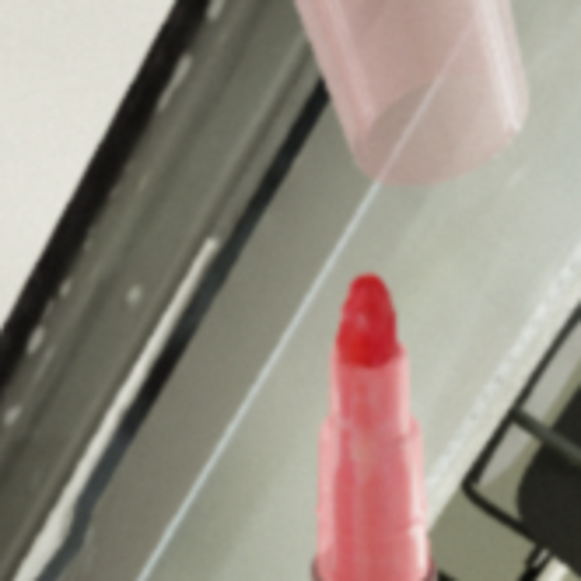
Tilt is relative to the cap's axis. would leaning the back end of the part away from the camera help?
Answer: yes
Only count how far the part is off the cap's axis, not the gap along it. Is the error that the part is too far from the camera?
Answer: No
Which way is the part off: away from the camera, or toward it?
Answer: toward
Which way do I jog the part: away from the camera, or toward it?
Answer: away
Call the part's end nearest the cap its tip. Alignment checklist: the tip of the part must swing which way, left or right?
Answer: left
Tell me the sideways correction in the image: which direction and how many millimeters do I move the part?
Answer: Right, 8 mm
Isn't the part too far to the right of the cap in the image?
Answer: No
